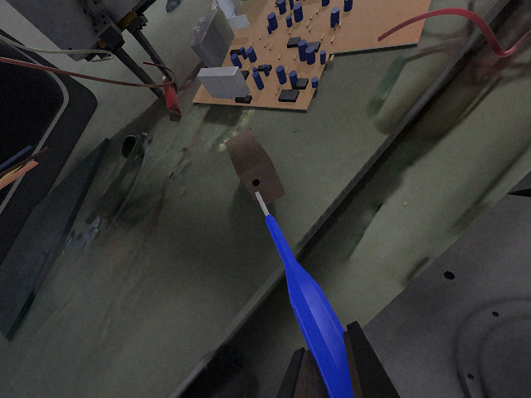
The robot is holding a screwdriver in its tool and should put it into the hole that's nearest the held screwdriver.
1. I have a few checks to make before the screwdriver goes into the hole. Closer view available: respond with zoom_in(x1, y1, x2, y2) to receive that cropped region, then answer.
zoom_in(190, 160, 290, 260)
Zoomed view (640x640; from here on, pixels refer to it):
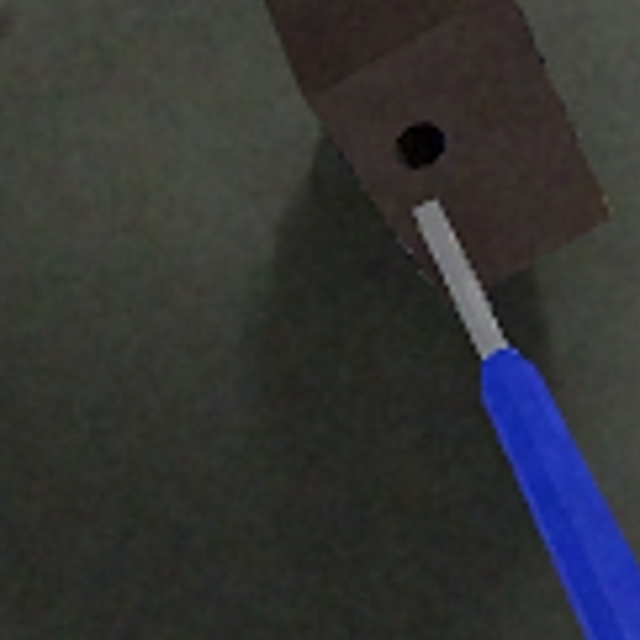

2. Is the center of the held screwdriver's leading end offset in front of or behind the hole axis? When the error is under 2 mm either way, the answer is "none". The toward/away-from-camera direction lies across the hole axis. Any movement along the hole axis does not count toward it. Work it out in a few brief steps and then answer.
Leading end at (424, 204), hole at (419, 146)
Gap along the axis ≈ 6.8 mm
Pushed straight in, it lands at (408, 171)
Its miss has a component of 17.0 px away from the viewer
Scale that way ≈ 6.5 px/mm
Offset = 17.0 / 6.5 = 2.6 mm
=> behind

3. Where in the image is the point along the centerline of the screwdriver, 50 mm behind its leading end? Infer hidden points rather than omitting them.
(589, 553)

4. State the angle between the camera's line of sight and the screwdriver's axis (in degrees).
40 degrees

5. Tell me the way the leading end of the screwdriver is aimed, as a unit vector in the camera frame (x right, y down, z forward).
[-0.32, -0.62, 0.72]

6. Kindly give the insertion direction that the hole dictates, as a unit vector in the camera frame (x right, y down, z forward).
[-0.33, -0.62, 0.72]

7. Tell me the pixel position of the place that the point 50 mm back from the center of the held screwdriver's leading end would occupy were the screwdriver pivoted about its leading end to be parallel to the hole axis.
(595, 553)
